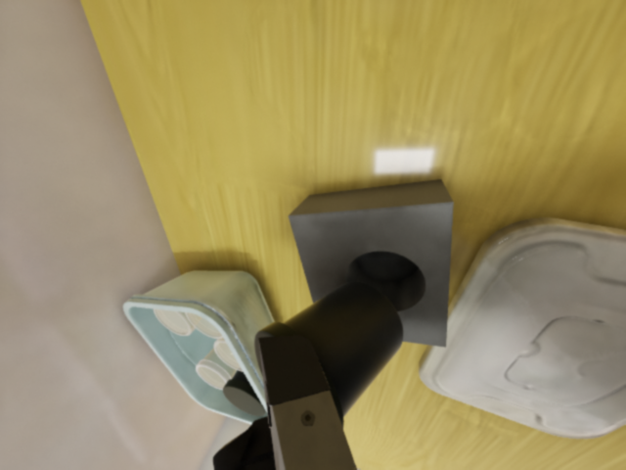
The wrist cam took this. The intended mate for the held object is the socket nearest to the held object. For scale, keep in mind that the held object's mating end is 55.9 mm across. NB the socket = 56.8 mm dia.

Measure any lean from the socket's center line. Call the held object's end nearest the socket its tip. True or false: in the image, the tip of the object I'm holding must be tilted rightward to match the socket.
False
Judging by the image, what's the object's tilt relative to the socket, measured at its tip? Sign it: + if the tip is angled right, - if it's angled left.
28°
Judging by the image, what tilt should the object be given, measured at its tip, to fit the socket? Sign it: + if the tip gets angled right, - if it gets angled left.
-28°
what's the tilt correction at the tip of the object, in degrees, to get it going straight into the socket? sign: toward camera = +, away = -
+6°
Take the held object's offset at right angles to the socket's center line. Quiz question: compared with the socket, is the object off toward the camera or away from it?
Away from it
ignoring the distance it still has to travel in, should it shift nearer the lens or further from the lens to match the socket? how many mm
nearer the lens, 16.3 mm
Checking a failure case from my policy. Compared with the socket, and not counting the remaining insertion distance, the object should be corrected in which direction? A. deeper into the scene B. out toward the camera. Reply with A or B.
B
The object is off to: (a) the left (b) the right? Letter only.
a
